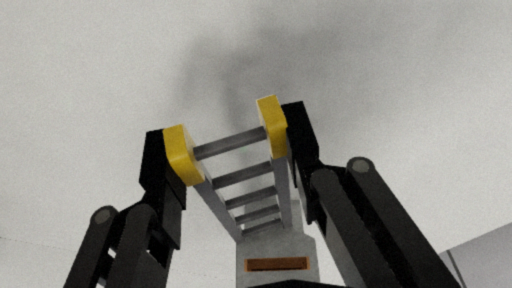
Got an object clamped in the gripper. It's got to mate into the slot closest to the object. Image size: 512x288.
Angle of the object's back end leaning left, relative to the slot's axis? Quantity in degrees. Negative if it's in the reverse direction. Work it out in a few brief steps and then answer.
Leading end at (264, 233)
50 mm back along its center line: (254, 206)
If it were straight, that would be at (261, 207)
The difference has a component of 7.4 px left
At about 2.06 px/mm, that's 7.4 / 2.06 = 3.6 mm
Its back end leans asin(3.6 / 50) = 4° that way, so its leading end points right
=> 4
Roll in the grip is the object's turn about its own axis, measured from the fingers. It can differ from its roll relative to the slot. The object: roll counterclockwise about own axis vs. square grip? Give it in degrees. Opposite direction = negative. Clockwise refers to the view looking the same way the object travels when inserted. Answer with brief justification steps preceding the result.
Across its leading end, its midline runs from (240, 241) to (289, 225)
Square in the fingers, that would run from (239, 238) to (290, 228)
So it's rolled about 8° counterclockwise
=> 8
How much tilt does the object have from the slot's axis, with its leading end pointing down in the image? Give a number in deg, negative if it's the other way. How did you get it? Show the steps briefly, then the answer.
Leading end at (264, 233)
50 mm back along its center line: (254, 206)
If it were straight, that would be at (261, 207)
The difference has a component of 0.7 px up in the image
At about 1.99 px/mm, that's 0.7 / 1.99 = 0.4 mm
Its back end leans asin(0.4 / 50) = 0° that way
=> 0
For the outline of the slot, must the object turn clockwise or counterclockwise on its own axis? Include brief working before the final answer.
Across its leading end, its midline runs from (240, 241) to (289, 225)
Matched to the slot, that would run from (239, 235) to (290, 232)
So it's rolled about 15° counterclockwise
=> Clockwise
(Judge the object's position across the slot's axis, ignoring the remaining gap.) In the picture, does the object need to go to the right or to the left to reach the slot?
It needs to go to the right.
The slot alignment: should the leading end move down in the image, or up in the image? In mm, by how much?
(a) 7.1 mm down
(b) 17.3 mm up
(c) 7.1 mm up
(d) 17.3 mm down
d
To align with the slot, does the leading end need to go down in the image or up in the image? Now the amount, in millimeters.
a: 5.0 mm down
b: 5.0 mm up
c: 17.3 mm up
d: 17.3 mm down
d
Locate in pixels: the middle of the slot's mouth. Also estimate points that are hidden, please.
(276, 264)
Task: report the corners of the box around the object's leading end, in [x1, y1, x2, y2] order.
[239, 223, 290, 244]
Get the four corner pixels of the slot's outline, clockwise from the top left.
(246, 259), (306, 257), (307, 269), (247, 271)
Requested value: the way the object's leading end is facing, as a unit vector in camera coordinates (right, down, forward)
[0.12, 0.51, 0.85]
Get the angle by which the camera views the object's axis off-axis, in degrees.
16 degrees
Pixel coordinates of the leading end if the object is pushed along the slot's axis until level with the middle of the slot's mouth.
(265, 235)
